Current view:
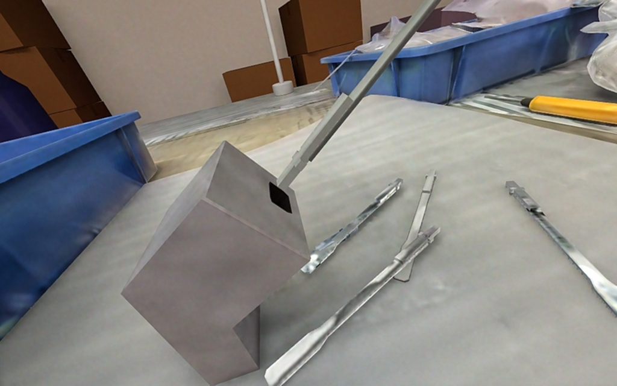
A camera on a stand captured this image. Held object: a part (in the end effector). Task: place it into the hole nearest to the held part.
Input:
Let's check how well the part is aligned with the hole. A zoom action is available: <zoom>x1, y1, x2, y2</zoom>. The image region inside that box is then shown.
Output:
<zoom>210, 100, 360, 250</zoom>
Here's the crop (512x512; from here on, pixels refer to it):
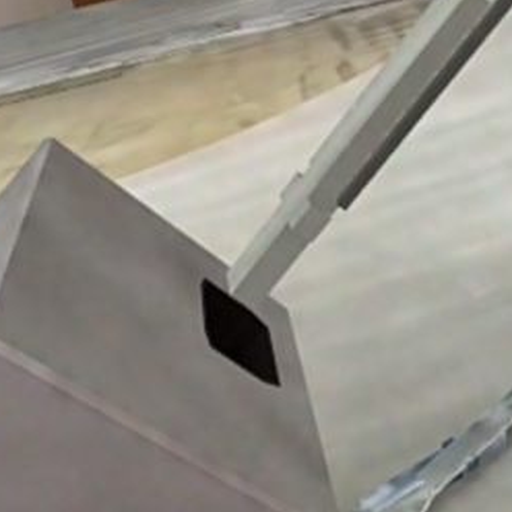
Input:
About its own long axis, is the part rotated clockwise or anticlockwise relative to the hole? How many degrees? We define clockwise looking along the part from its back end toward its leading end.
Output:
2 degrees anticlockwise
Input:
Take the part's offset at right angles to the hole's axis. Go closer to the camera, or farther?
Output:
Farther.
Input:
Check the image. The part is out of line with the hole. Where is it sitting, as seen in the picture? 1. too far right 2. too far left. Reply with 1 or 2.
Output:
2
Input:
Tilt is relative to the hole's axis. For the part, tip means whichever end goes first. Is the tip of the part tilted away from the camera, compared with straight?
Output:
Yes
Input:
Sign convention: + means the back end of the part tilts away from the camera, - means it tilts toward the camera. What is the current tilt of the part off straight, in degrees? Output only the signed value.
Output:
-4
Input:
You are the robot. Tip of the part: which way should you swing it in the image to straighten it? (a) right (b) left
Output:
b
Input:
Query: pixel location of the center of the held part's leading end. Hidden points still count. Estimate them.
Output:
(240, 291)
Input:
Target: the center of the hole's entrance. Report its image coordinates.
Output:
(239, 331)
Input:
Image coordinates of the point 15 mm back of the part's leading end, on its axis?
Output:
(346, 158)
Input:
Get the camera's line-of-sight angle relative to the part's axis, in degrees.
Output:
68
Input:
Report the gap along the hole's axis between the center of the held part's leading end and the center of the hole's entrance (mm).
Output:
6
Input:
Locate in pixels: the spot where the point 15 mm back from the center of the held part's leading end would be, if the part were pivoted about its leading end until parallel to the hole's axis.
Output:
(359, 168)
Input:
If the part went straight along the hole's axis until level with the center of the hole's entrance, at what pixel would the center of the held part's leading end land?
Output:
(199, 333)
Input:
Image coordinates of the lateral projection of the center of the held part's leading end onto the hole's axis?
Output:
(277, 293)
